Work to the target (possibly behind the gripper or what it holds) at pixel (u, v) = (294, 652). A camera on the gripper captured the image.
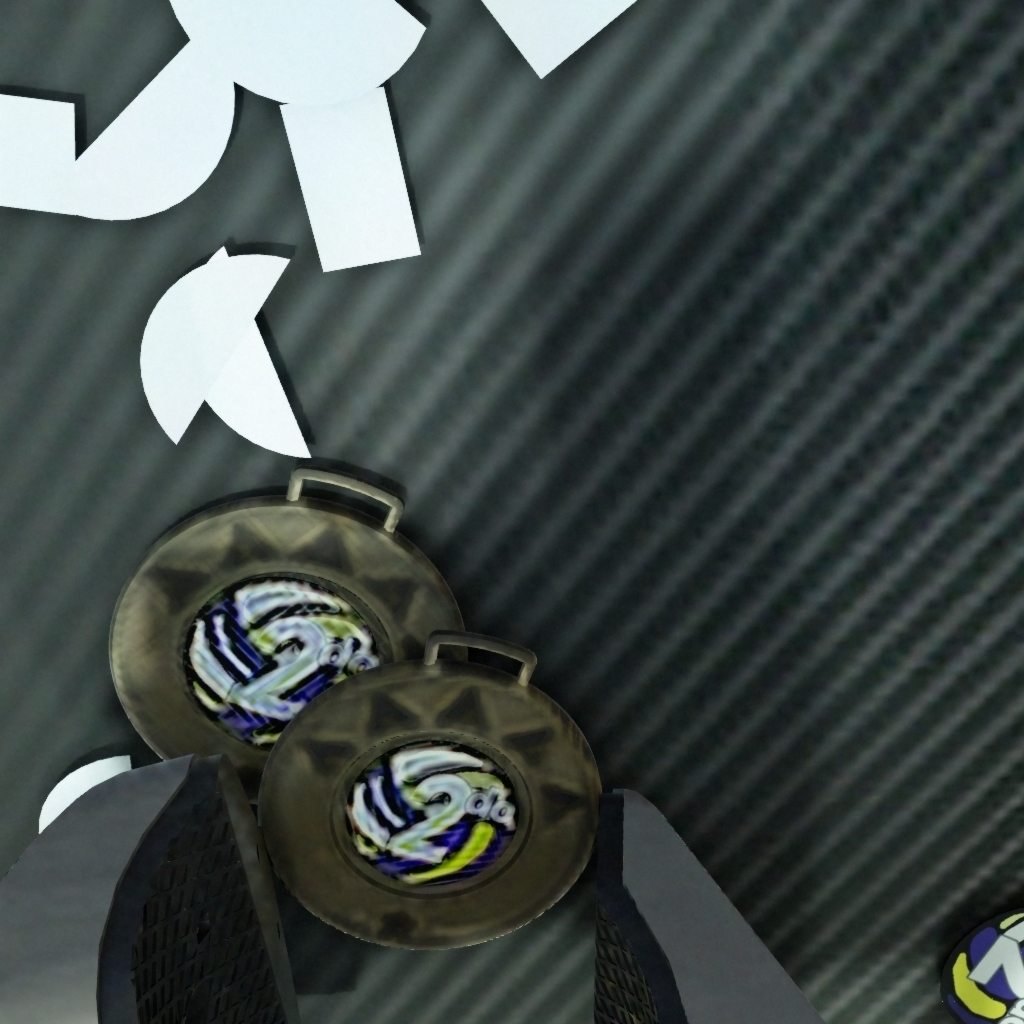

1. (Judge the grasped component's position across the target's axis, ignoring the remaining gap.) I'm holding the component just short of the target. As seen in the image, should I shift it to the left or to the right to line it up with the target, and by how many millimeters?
To the left, 17 mm
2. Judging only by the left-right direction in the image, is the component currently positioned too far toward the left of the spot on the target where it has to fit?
No
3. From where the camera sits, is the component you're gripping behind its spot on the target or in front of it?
Behind
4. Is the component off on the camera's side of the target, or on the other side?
the other side
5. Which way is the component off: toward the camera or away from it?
Away from the camera, 15 mm.
